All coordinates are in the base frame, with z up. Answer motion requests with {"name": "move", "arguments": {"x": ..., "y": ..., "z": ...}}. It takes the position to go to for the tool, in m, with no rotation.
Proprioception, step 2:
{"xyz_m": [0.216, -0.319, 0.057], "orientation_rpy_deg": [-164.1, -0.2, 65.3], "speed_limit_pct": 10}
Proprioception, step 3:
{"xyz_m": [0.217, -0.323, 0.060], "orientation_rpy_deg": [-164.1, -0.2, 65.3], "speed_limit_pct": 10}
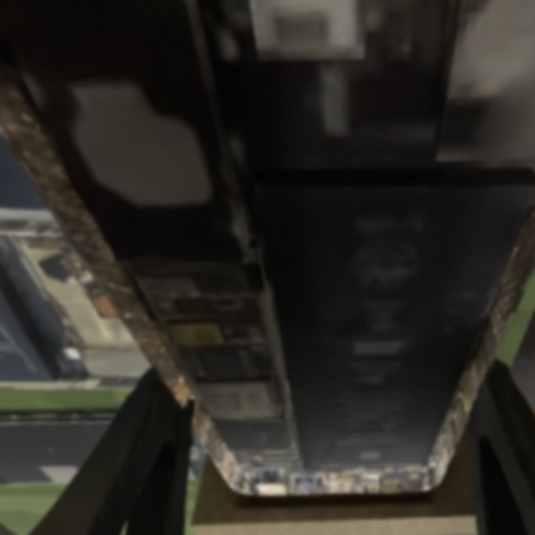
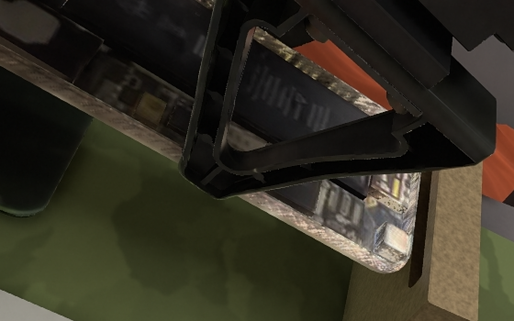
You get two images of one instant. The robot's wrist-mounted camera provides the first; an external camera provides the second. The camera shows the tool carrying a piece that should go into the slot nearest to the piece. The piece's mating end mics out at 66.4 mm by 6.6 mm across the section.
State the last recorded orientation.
[-164.1, -0.2, 65.3]

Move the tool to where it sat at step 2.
{"name": "move", "arguments": {"x": 0.216, "y": -0.319, "z": 0.057}}
